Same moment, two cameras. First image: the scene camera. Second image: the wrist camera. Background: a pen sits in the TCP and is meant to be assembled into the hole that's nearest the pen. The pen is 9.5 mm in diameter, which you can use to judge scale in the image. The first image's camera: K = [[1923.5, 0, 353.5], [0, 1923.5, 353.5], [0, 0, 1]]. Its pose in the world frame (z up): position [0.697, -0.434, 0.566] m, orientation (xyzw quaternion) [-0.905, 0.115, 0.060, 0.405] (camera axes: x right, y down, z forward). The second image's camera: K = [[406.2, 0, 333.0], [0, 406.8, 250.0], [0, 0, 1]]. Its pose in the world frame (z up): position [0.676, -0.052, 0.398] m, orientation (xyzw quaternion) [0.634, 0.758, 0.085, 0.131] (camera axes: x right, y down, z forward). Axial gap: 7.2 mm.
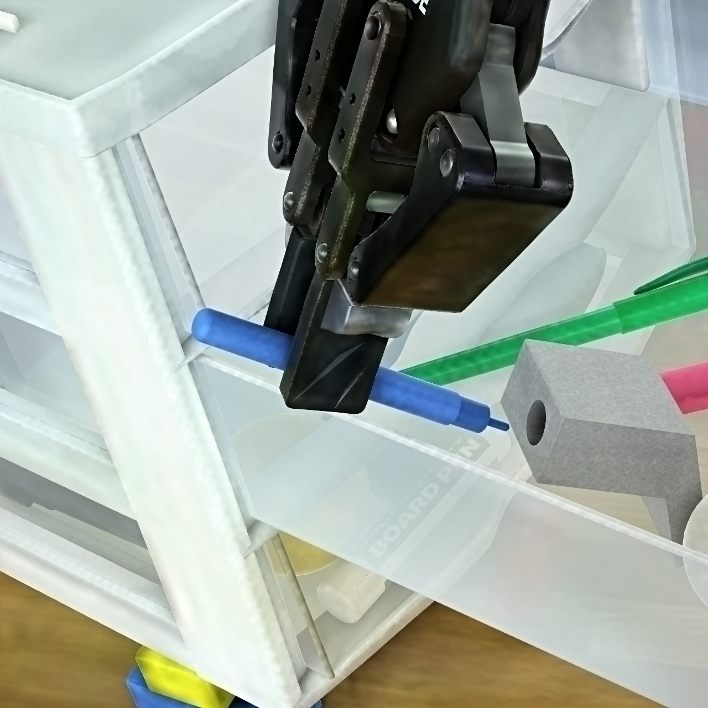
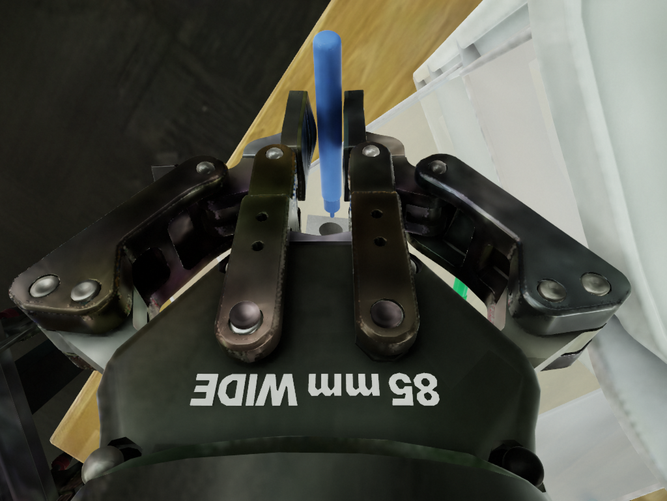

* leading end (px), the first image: [508, 428]
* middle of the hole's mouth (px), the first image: [536, 422]
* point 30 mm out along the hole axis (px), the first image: [433, 409]
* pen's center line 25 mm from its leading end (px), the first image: [435, 403]
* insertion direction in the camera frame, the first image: [0.94, 0.13, 0.32]
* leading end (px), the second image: [332, 216]
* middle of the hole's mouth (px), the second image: [331, 230]
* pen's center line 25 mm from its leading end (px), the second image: [331, 187]
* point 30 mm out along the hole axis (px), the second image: [337, 185]
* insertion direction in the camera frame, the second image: [-0.10, 0.67, 0.74]
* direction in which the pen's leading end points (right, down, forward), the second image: [0.01, 0.47, 0.88]
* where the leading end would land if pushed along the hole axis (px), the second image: [330, 226]
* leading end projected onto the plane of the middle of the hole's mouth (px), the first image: [532, 431]

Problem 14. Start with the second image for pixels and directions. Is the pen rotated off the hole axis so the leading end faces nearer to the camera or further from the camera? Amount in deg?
15° further

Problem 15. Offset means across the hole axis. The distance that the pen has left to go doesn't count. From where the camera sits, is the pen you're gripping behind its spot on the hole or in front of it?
Behind

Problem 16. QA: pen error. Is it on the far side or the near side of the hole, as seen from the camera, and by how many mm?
Far side, 2.8 mm

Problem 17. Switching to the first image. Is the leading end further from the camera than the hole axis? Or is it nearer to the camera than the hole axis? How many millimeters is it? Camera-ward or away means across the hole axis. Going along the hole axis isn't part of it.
1.4 mm further

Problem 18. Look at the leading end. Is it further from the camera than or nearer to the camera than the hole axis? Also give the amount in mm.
1.4 mm further
